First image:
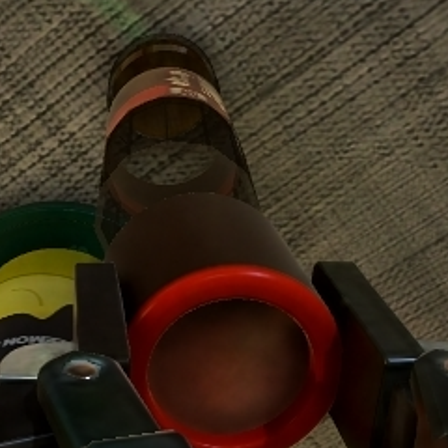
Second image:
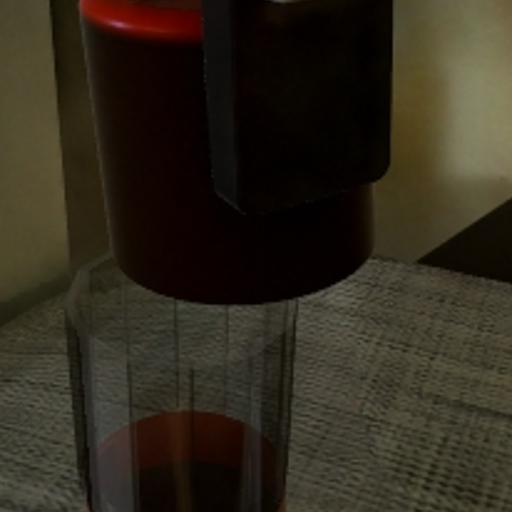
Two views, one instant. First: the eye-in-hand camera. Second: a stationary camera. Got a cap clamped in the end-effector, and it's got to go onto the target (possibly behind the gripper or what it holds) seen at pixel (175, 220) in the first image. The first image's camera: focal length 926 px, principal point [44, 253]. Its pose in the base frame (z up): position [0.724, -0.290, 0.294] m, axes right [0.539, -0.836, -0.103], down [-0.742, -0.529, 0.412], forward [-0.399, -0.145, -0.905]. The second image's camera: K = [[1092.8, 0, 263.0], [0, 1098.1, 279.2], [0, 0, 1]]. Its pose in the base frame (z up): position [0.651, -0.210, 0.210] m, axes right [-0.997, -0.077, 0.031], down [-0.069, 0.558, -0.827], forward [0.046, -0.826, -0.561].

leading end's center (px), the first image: [194, 282]
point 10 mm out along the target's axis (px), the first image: [176, 239]
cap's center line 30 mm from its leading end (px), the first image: [218, 357]
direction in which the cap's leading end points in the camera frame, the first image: [0.01, -0.39, 0.92]
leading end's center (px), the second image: [243, 238]
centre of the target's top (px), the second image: [183, 296]
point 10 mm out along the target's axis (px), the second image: [182, 236]
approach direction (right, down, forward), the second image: [-0.03, 0.83, 0.56]
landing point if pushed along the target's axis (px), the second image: [243, 261]
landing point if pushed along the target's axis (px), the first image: [194, 274]
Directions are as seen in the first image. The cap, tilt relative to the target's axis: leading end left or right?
left
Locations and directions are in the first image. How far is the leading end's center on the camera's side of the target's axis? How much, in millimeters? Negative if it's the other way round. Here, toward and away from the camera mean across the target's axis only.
-12.4
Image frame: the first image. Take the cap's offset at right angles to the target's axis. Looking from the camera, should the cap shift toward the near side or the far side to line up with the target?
Near side
